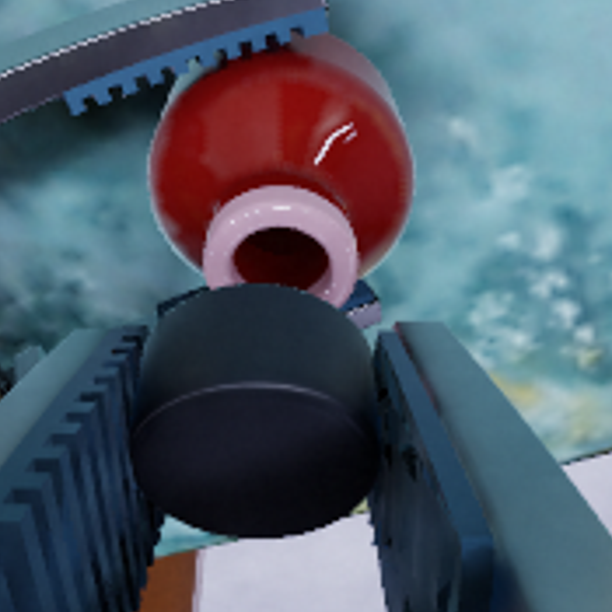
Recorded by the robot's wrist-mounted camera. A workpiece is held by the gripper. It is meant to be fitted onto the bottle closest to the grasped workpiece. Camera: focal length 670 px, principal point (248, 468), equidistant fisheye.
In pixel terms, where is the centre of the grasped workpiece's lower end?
(257, 376)
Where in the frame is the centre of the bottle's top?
(279, 273)
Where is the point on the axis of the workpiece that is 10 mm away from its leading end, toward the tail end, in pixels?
(254, 444)
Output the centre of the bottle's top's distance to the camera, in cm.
9.4 cm
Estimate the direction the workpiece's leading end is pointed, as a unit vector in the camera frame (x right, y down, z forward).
[0.04, -0.78, 0.62]
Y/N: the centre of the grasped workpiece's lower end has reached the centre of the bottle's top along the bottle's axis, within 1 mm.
no
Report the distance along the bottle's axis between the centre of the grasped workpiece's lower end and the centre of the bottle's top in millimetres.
24 mm
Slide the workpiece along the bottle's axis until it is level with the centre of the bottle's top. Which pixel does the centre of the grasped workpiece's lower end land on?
(263, 255)
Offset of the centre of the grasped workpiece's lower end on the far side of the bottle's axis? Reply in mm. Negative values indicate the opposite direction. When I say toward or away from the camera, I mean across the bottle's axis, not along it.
-3
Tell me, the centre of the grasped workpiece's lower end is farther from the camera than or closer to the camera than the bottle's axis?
closer
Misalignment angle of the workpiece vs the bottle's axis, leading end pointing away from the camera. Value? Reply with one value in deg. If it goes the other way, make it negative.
1
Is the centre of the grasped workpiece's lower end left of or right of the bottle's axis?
left
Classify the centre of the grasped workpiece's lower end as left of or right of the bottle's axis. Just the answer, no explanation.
left
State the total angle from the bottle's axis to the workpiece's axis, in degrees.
1°
